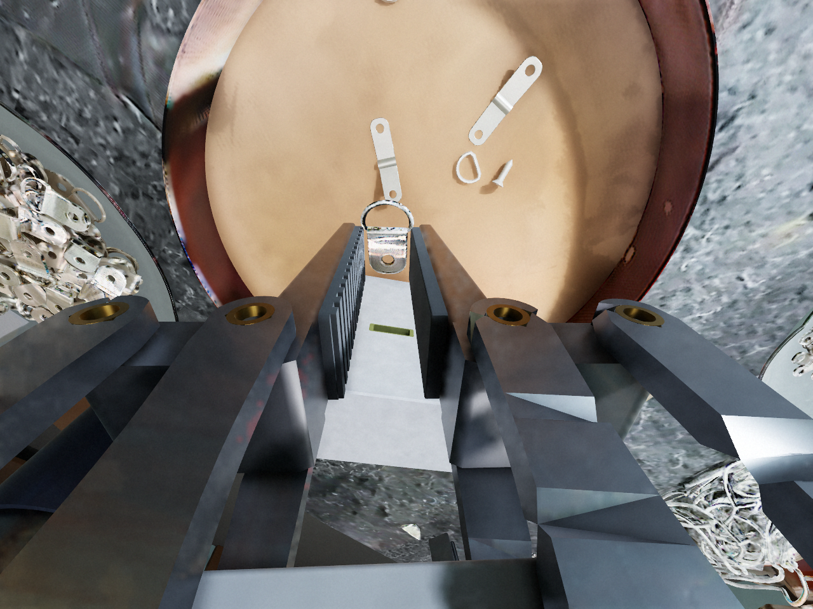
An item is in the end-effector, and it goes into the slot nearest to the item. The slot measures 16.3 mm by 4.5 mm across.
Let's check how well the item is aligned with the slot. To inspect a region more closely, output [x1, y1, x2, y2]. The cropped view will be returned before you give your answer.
[270, 180, 490, 400]
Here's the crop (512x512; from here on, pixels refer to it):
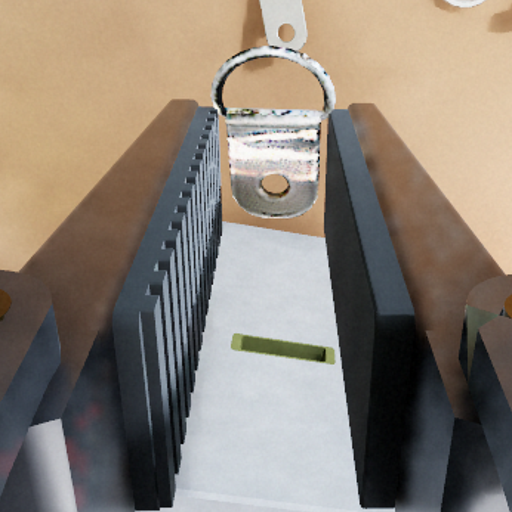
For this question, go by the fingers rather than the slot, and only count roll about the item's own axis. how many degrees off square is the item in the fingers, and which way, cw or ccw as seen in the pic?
3° cw
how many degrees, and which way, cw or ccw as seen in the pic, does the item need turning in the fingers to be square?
3° ccw
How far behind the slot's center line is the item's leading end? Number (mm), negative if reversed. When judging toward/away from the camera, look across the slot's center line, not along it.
0.0
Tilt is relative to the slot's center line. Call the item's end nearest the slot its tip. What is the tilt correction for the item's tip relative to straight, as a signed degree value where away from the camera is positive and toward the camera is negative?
-14°
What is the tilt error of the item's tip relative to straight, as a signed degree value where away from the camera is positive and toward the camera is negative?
+14°
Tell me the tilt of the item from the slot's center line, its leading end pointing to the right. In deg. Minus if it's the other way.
8
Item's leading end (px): [275, 217]
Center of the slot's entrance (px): [283, 348]
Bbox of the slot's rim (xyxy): [239, 335, 326, 362]
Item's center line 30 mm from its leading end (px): [272, 49]
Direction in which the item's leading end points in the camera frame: [-0.03, 0.71, 0.70]
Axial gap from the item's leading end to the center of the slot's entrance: 26.9 mm
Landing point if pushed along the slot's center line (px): [253, 343]
